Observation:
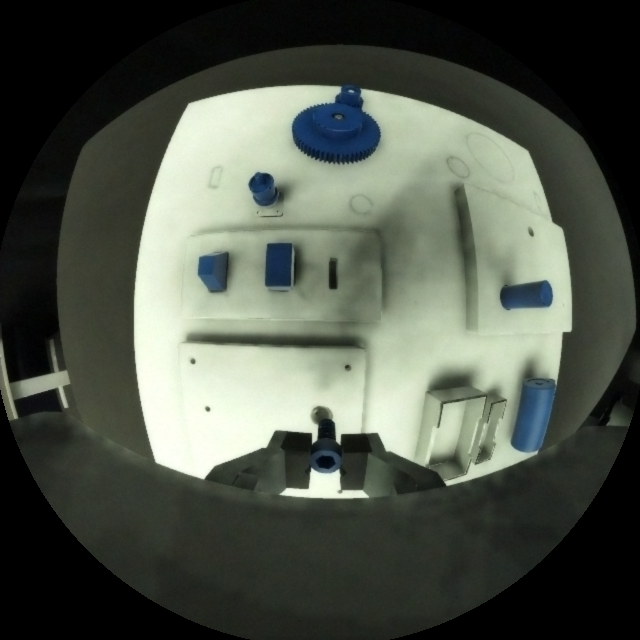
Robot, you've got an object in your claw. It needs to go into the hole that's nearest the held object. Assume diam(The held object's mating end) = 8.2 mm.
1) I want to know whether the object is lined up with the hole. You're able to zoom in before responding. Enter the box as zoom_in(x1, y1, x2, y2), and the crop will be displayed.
zoom_in(280, 360, 380, 460)
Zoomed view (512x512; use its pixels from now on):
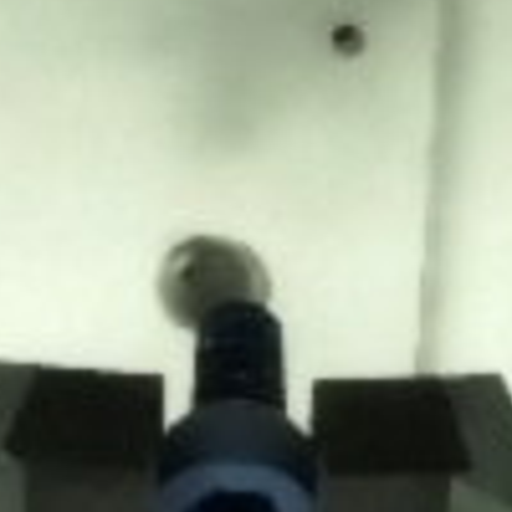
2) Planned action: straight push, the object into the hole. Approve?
No. Swing the object's tail end 5 deg right and 3 deg to the near side, pivoting on its leading end. Move the object 2.1 mm left and 4.1 mm to the far side. Then guide it straight in.
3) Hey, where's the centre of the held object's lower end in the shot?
(239, 334)
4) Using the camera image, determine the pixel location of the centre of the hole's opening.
(214, 290)
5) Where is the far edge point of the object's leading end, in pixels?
(243, 369)
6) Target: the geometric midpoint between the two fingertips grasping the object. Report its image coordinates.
(236, 440)
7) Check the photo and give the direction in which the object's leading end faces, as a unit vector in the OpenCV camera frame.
[0.05, -0.08, 1.00]
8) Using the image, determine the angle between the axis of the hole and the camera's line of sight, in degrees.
26
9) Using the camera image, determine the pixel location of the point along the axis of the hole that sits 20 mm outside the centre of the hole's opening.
(222, 377)
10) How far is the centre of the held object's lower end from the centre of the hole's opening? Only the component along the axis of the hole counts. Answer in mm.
19.1 mm
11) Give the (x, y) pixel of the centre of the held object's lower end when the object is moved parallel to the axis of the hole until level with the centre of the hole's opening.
(229, 255)
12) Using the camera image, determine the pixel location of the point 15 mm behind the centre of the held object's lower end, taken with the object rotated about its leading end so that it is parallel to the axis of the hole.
(250, 415)
